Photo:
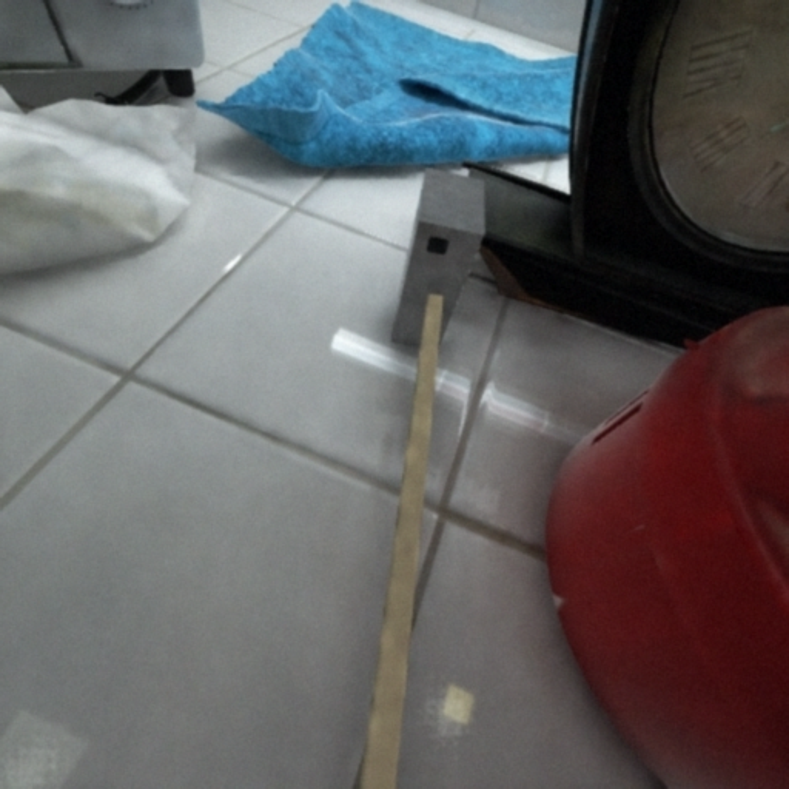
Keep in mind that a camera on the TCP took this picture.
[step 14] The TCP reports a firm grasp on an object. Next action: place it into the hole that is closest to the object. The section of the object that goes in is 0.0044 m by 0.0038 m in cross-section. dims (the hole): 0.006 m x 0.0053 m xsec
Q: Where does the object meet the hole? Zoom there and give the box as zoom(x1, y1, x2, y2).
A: zoom(340, 200, 540, 400)
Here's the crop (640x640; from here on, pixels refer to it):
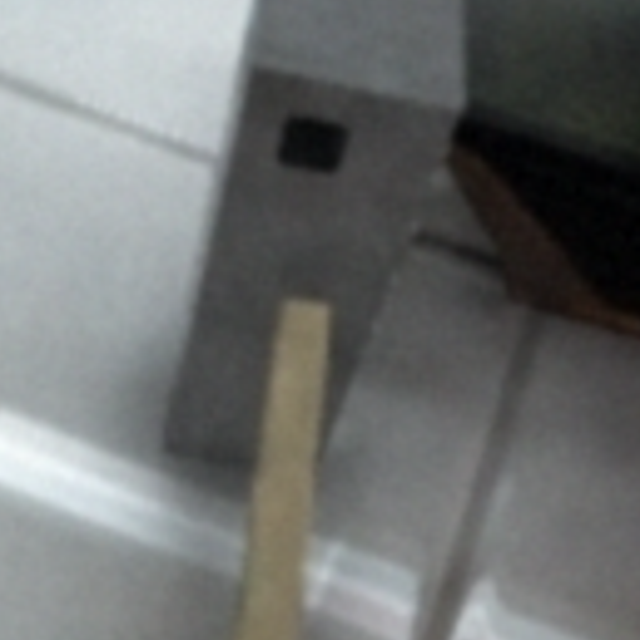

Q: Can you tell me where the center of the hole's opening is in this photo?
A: [312, 145]

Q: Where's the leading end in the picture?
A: [303, 319]

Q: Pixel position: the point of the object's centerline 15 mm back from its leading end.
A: [288, 444]

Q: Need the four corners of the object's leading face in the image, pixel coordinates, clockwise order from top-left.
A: [280, 298], [332, 305], [325, 339], [275, 332]

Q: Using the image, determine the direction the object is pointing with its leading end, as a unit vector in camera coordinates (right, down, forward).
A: [0.14, -0.81, 0.57]

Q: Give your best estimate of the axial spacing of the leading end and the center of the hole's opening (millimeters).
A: 18

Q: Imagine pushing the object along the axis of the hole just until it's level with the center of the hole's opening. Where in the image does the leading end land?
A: [315, 187]

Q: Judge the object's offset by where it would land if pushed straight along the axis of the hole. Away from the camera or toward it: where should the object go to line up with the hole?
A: Toward it

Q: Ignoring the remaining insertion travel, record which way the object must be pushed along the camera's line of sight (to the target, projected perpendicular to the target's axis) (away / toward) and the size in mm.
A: Toward, 5 mm

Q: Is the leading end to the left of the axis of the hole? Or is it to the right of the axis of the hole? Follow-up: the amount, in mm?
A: 1 mm right

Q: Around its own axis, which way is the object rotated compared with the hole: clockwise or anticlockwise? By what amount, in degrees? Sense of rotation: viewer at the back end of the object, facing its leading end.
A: Hard to tell from this view: probably between 2 degrees clockwise and 25 degrees anticlockwise. I'd look again from closer, or from another side.

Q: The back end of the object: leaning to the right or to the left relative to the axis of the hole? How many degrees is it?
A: 1 degree left

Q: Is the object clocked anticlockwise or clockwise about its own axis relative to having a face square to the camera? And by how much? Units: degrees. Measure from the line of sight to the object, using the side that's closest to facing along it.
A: Can't tell exactly from this view: probably between 11 degrees clockwise and 17 degrees anticlockwise. I'd look again from closer, or from another side.

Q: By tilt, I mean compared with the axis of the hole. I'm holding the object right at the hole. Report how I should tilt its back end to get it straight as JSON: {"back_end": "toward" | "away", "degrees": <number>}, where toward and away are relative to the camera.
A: {"back_end": "away", "degrees": 2}

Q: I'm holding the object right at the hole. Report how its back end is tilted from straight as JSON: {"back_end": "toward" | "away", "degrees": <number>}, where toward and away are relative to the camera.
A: {"back_end": "toward", "degrees": 2}
